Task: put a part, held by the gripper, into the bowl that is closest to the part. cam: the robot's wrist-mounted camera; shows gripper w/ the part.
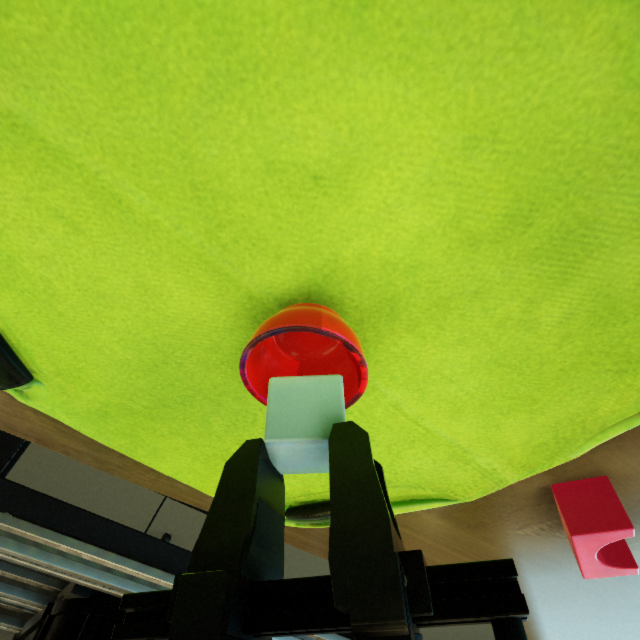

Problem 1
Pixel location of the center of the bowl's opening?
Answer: (303, 376)
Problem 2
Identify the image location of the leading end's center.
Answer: (307, 394)
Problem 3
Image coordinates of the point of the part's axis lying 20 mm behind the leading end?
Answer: (307, 447)
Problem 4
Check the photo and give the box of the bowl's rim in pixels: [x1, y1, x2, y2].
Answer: [245, 332, 361, 414]
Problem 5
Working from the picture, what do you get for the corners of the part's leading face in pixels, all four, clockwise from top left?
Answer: (268, 376), (342, 373), (342, 410), (277, 413)
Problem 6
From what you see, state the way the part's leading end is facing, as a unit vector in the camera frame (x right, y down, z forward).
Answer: [-0.02, -0.72, 0.69]
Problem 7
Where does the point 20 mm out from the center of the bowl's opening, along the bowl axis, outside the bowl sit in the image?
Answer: (296, 421)
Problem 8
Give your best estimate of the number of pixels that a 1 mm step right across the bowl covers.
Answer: 2.7
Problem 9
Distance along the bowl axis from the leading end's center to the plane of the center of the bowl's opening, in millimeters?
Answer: 7.8 mm
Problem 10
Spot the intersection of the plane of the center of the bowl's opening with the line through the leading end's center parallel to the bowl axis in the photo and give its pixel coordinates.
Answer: (309, 378)
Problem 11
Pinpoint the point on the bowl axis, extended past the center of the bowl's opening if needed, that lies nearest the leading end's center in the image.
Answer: (300, 393)
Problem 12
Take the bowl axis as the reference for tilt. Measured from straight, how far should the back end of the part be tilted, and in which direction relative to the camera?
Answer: 7°, toward the camera
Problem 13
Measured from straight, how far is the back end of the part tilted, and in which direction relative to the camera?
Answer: 7°, away from the camera
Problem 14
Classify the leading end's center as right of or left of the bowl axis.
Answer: Right
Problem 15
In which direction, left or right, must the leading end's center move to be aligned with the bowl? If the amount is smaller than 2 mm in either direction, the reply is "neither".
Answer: Left
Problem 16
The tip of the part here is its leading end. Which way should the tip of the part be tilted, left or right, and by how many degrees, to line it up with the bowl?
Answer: Right, 6 degrees
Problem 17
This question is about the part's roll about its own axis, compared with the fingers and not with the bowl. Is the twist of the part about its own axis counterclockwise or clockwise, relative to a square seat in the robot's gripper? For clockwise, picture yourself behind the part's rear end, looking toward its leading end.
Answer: Clockwise
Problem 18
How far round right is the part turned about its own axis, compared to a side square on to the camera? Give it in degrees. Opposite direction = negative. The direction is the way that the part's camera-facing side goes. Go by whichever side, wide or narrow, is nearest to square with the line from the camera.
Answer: -4
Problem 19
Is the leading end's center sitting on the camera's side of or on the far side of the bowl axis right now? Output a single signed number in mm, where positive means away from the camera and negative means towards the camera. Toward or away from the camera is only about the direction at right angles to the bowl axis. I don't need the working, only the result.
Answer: 0.1
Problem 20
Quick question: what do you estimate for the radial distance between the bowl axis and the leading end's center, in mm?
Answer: 2.5 mm
